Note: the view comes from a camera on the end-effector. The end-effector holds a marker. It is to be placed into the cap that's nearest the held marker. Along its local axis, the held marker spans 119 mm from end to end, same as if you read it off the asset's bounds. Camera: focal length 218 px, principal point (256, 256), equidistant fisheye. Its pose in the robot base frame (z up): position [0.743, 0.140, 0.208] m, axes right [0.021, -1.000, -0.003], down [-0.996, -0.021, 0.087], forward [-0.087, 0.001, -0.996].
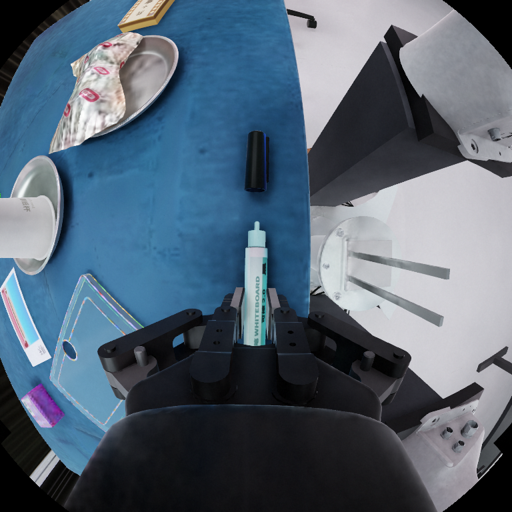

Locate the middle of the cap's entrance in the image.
(255, 190)
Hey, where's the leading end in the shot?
(257, 221)
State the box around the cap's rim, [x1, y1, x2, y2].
[245, 188, 264, 192]
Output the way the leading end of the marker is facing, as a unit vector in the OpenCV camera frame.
[0.02, -1.00, 0.06]
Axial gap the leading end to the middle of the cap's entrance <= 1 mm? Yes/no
no
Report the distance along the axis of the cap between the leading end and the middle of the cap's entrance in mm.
22.8 mm
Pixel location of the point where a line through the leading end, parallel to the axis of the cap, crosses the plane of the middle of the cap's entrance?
(257, 190)
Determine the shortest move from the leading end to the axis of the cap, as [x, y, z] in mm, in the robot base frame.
[0.0, 1.7, 1.7]
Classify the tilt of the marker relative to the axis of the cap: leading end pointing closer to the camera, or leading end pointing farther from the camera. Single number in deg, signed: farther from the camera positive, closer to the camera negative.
9
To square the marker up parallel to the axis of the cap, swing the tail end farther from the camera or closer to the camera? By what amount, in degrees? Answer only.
9° farther
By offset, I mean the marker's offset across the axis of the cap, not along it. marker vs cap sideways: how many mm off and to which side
1.7 mm, right
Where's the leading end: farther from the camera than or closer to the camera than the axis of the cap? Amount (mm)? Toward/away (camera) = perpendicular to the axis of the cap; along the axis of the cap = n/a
Unclear from this view: somewhere between 2.0 mm closer and 13.0 mm farther. A closer look or another angle would help.
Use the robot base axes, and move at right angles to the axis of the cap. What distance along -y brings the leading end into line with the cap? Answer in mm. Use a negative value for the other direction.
-1.7
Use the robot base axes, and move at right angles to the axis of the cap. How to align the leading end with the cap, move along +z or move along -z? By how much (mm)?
Unclear from this view: probably between 9.0 mm -z and 6.0 mm +z. A closer look or another angle would help.
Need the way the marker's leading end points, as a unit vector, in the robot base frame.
[0.99, 0.00, -0.15]
